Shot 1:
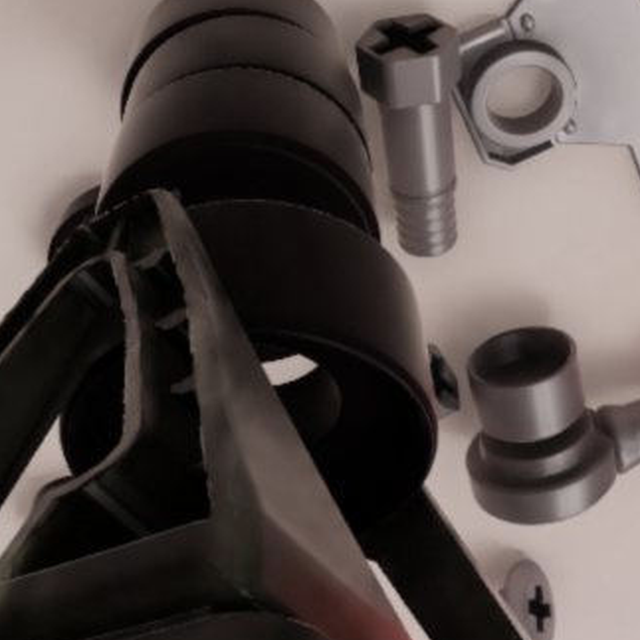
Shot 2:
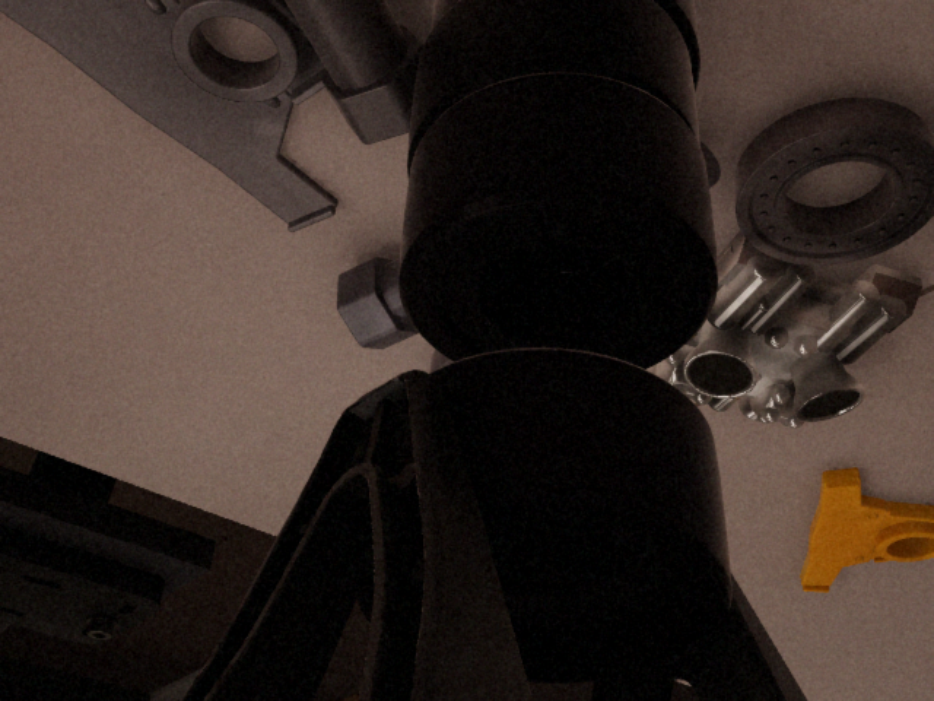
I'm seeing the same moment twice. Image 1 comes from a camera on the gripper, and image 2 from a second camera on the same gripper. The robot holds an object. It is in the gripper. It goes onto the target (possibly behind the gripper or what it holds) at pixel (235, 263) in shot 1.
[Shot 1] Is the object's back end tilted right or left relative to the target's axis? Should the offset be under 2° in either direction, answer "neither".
neither

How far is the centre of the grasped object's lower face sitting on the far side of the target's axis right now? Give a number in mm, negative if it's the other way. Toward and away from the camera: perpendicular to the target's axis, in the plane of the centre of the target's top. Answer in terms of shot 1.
-5

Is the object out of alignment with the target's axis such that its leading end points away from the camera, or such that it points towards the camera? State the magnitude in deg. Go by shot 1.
Towards, 5°

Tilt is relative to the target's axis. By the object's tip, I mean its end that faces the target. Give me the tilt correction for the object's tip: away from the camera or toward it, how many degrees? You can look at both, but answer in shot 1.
Away from the camera, 5°
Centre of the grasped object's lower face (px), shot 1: (251, 323)
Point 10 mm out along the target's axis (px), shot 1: (234, 303)
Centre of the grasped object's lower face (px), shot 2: (542, 448)
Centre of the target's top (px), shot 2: (556, 305)
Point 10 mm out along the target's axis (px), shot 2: (556, 363)
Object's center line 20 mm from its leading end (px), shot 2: (540, 585)
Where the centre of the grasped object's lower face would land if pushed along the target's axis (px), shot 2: (543, 326)
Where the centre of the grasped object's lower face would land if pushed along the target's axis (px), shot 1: (252, 238)
